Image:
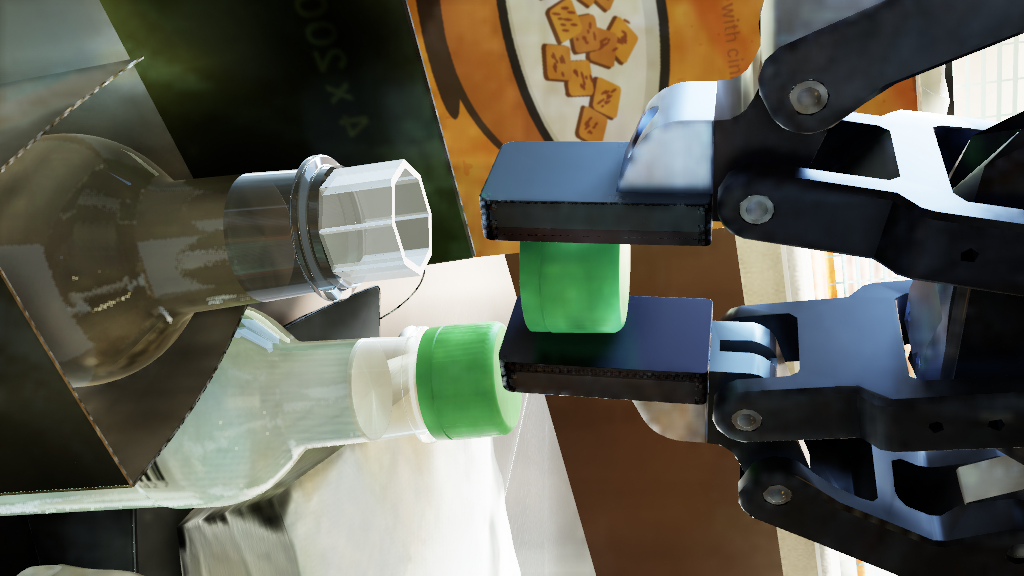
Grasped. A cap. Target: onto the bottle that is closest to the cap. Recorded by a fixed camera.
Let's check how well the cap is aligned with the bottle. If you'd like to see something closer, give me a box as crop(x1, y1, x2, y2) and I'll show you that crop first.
crop(290, 110, 670, 490)
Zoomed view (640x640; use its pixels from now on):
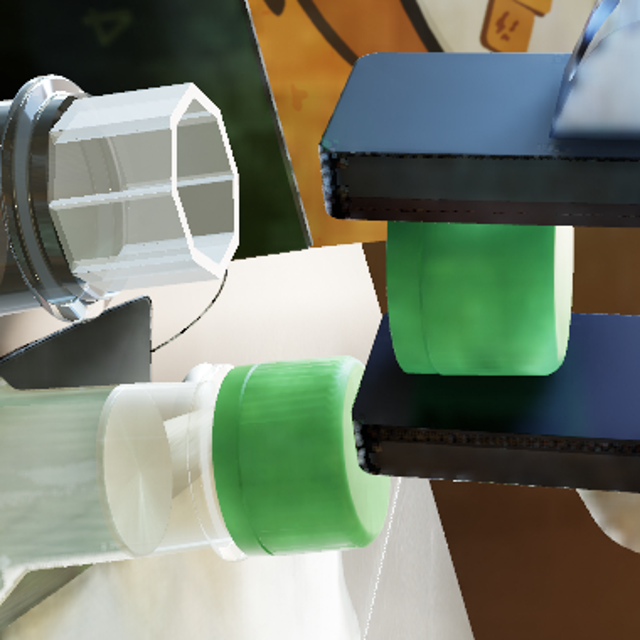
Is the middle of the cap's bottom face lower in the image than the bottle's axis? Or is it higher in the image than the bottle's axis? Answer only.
lower
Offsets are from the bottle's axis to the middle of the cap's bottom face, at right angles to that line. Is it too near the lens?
No
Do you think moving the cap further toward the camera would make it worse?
No
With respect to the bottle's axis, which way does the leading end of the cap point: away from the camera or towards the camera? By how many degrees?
towards, 3 degrees
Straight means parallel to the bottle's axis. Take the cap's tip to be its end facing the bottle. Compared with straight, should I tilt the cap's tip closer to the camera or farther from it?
Farther from the camera.
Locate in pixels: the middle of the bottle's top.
[207, 181]
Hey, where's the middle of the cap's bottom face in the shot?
[408, 255]
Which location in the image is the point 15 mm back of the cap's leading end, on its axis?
[545, 256]
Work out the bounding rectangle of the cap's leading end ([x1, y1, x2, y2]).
[385, 137, 427, 372]
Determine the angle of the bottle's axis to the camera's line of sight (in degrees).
70 degrees
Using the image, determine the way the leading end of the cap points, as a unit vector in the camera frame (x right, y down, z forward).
[-0.98, -0.02, 0.20]
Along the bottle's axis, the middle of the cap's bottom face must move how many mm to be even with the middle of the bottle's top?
17.5 mm
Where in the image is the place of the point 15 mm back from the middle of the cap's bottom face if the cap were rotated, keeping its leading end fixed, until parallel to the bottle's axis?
[543, 238]
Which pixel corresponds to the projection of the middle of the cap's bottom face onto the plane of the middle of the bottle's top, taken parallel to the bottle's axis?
[257, 272]
